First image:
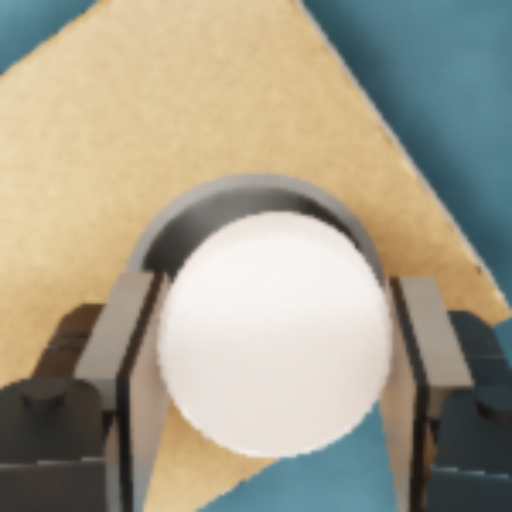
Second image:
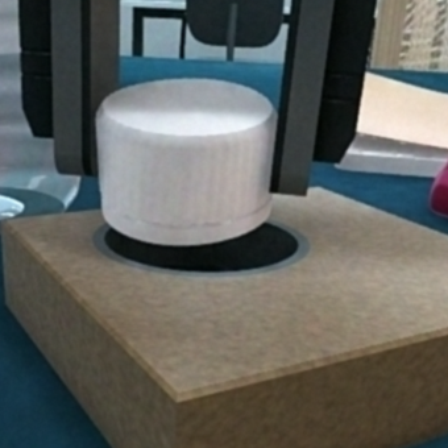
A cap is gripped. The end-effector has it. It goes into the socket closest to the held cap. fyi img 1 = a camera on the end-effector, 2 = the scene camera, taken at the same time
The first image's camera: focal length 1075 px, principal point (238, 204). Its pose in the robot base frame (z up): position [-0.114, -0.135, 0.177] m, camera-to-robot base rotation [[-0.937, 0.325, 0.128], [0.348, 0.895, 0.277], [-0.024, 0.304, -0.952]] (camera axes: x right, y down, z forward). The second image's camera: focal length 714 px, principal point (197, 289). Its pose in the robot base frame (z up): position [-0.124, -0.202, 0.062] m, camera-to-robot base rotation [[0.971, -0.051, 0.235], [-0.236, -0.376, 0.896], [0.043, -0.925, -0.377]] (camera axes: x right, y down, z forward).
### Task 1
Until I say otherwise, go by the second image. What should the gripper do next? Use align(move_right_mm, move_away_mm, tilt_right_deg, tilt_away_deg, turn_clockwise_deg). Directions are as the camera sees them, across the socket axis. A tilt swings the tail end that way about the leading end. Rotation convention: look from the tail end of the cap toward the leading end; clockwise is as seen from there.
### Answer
align(3.2, -0.7, 1, 11, 0)
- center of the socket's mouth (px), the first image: (253, 297)
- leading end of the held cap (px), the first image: (273, 314)
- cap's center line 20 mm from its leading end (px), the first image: (273, 345)
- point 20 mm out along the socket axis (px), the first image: (251, 352)
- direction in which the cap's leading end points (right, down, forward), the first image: [0.03, -0.11, 0.99]
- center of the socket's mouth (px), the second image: (201, 238)
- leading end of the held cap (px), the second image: (186, 207)
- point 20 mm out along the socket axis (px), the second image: (206, 134)
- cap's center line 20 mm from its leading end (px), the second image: (188, 105)
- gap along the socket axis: 6 mm
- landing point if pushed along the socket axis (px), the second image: (185, 236)
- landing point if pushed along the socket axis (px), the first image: (273, 299)
